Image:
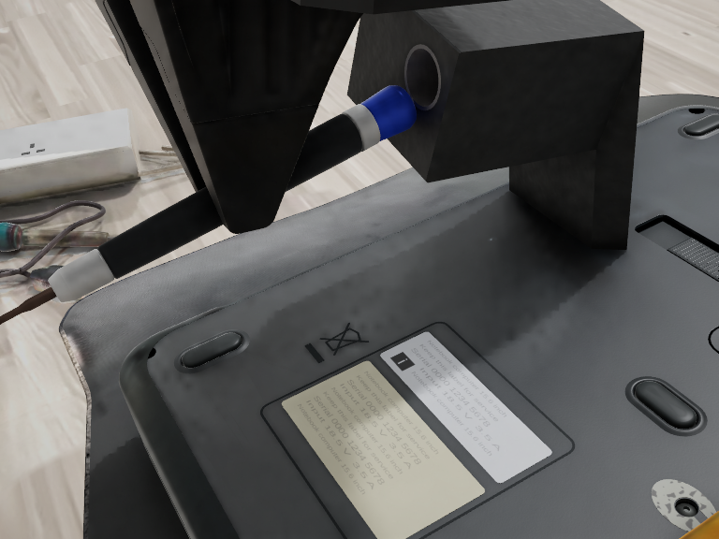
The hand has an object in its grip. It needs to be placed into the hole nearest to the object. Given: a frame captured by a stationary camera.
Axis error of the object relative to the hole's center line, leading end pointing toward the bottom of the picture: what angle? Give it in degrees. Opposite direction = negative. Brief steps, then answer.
Leading end at (405, 103)
50 mm back along its center line: (233, 195)
If it were straight, that would be at (219, 130)
The difference has a component of 67.8 px toward the bottom of the picture
At about 4.39 px/mm, that's 67.8 / 4.39 = 15.4 mm
Its rear end leans asin(15.4 / 50) = 18° that way, so its leading end points toward the top of the picture
Final answer: -18
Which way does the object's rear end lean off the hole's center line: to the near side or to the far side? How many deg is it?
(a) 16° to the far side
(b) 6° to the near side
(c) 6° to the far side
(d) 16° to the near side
c
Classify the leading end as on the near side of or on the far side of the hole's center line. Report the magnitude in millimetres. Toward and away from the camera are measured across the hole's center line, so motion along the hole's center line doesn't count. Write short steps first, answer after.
Leading end at (405, 103), hole at (422, 77)
Gap along the axis ≈ 2.7 mm
Pushed straight in, it lands at (414, 102)
Its miss has a component of 10.1 px to the far side
Scale that way ≈ 2.2 px/mm
Offset = 10.1 / 2.2 = 4.6 mm
Final answer: far side, 4.6 mm
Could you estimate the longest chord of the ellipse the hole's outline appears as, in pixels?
58 px
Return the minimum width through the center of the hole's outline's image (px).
31 px
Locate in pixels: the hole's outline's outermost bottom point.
(425, 106)
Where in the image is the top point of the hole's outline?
(418, 48)
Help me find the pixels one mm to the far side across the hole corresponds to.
2.2
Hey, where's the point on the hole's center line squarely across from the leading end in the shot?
(412, 79)
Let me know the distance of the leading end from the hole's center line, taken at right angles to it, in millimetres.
7.3 mm
